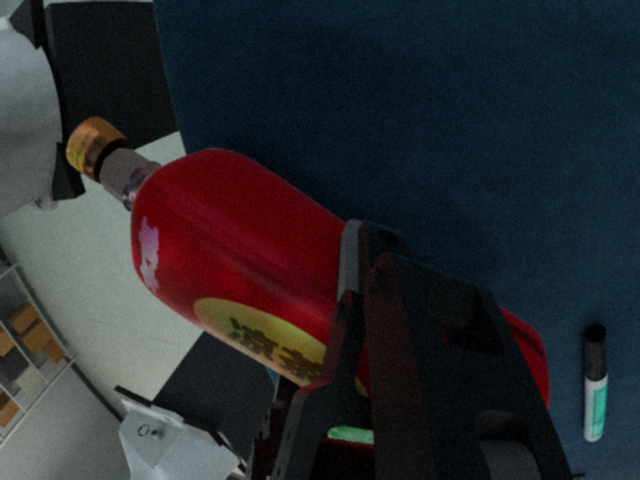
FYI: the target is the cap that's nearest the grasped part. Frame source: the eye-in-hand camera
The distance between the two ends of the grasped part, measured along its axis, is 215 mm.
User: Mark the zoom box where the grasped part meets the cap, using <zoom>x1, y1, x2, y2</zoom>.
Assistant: <zoom>40, 100, 210, 270</zoom>
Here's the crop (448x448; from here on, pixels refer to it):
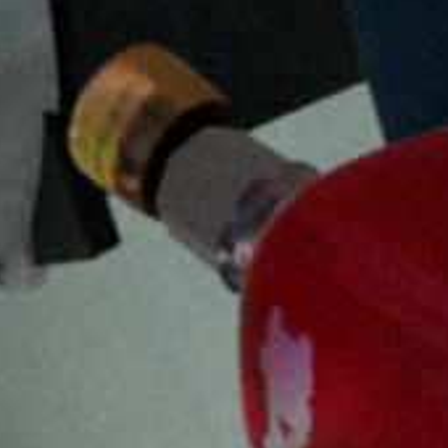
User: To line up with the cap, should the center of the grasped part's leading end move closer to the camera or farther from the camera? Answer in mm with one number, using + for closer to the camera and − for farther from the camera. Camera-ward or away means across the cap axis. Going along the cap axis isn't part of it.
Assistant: -0.4
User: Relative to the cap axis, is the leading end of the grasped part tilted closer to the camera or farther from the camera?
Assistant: farther
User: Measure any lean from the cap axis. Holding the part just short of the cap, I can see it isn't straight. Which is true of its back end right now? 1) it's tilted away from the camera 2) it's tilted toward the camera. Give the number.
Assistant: 2
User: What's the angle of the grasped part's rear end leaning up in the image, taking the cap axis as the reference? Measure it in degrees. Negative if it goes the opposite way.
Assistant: 1
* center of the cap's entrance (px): x=190, y=161
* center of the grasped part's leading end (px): x=204, y=182
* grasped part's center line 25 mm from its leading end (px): x=281, y=237
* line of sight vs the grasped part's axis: 46°
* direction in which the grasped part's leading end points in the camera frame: [-0.85, -0.51, 0.13]
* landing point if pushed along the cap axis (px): x=185, y=167
